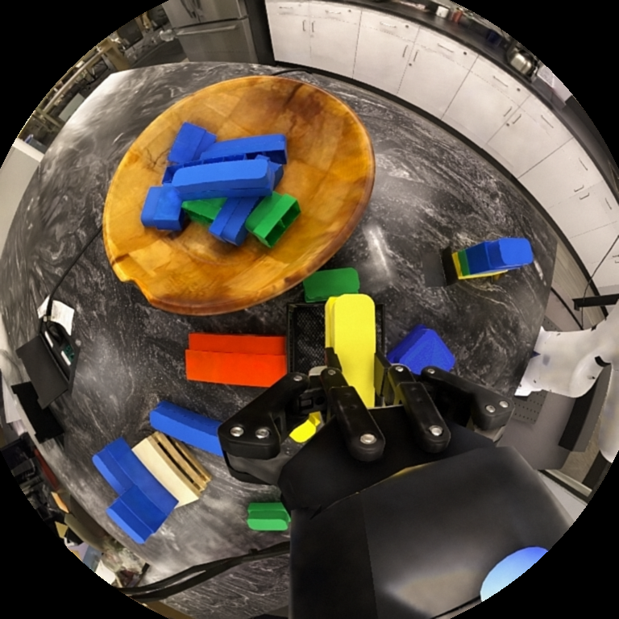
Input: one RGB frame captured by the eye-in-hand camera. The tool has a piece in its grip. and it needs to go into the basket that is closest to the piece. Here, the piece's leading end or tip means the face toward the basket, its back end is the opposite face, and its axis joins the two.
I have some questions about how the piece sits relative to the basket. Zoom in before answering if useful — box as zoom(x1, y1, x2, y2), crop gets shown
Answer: zoom(270, 260, 450, 440)
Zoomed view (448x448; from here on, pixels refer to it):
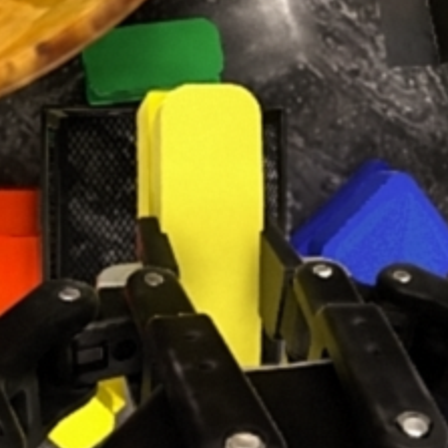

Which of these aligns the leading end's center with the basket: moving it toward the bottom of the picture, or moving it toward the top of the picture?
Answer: Down

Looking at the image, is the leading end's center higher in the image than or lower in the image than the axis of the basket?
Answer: Higher

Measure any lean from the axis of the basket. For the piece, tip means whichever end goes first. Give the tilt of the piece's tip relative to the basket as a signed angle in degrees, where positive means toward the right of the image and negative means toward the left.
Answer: -2°

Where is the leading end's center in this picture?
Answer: (180, 237)

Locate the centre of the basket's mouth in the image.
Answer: (166, 242)

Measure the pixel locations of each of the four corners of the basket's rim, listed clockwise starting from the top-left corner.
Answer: (45, 108), (281, 107), (276, 362), (48, 368)

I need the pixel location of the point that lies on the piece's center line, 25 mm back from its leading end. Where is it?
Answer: (192, 242)

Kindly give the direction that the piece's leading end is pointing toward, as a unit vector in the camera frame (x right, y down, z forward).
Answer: [-0.02, 0.12, 0.99]

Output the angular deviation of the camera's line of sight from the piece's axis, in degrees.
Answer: 10

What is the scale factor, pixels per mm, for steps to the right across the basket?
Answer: 2.5

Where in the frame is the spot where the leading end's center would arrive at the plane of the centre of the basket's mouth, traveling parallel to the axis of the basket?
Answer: (175, 231)

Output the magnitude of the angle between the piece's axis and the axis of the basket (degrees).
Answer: 5
